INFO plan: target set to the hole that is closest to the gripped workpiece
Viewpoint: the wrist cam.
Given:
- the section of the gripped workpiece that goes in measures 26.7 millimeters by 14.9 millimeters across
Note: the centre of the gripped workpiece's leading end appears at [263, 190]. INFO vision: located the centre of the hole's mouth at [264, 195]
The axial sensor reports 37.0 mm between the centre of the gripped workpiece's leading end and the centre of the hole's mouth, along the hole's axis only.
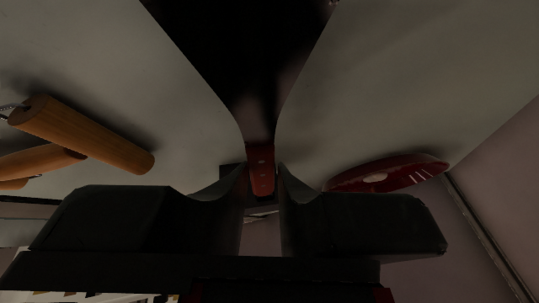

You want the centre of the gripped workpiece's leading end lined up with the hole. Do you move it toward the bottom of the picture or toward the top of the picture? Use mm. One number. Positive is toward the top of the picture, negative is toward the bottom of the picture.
3.2

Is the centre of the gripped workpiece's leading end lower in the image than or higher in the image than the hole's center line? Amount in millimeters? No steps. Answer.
lower, 3.2 mm

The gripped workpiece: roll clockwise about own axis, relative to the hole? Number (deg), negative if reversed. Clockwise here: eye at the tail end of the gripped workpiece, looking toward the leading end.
-1

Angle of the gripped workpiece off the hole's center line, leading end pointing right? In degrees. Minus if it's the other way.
-1
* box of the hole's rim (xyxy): [255, 188, 274, 201]
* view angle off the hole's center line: 14°
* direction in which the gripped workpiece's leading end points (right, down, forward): [-0.01, 0.49, 0.87]
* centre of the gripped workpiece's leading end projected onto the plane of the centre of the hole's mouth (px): [264, 197]
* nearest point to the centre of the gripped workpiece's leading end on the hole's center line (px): [264, 188]
